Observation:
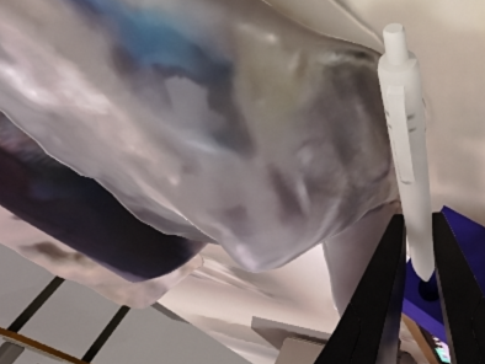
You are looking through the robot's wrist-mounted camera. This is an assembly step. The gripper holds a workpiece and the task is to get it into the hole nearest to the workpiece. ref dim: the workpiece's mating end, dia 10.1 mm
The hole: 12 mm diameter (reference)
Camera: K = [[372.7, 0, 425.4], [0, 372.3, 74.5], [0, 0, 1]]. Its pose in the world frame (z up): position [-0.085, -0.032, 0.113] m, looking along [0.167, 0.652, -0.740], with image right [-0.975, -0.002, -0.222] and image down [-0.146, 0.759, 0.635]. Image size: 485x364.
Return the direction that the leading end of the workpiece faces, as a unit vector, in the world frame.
[-0.05, 1.00, -0.02]
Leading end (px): (426, 281)
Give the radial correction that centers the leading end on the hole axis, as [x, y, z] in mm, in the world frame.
[-1.5, -0.1, -0.4]
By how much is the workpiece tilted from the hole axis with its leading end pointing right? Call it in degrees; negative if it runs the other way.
0
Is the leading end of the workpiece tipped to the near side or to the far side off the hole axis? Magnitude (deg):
Far side, 1 deg
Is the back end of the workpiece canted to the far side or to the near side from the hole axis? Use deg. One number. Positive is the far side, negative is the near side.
-1
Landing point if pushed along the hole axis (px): (427, 288)
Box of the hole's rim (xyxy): [418, 274, 443, 301]
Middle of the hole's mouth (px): (430, 287)
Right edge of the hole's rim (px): (443, 285)
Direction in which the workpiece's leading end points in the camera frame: [0.05, 0.75, 0.66]
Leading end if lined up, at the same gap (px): (429, 280)
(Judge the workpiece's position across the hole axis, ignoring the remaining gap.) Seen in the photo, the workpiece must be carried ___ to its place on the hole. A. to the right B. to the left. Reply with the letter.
A
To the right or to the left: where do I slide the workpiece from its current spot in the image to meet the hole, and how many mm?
To the right, 2 mm
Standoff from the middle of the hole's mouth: 8 mm
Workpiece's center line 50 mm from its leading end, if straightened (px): (419, 227)
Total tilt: 1 deg
